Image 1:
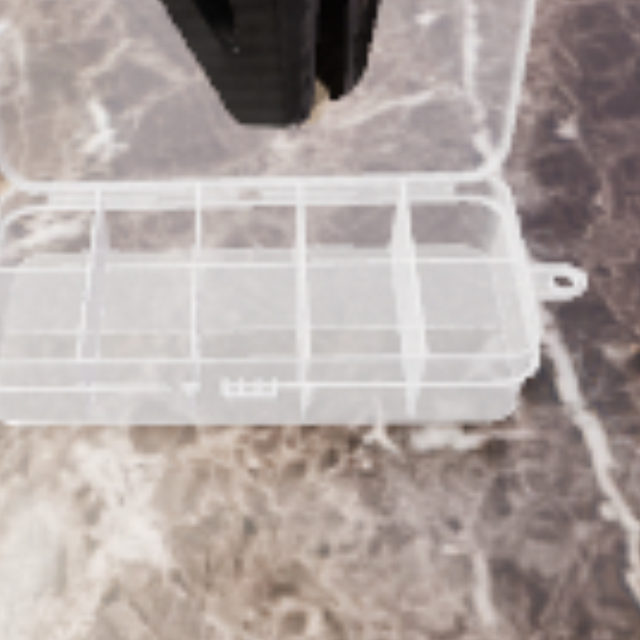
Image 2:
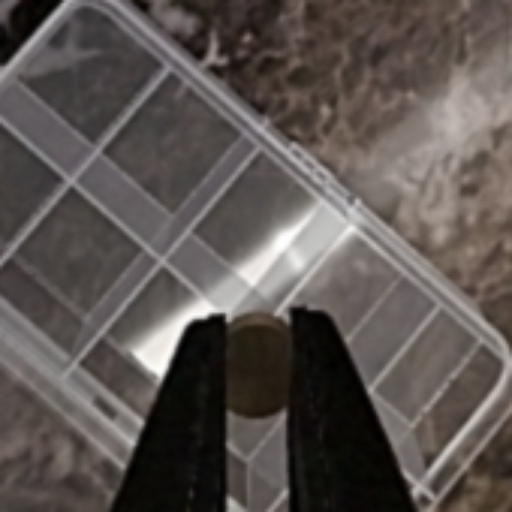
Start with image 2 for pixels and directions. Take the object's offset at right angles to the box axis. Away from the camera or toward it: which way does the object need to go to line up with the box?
away

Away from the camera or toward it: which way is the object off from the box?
toward
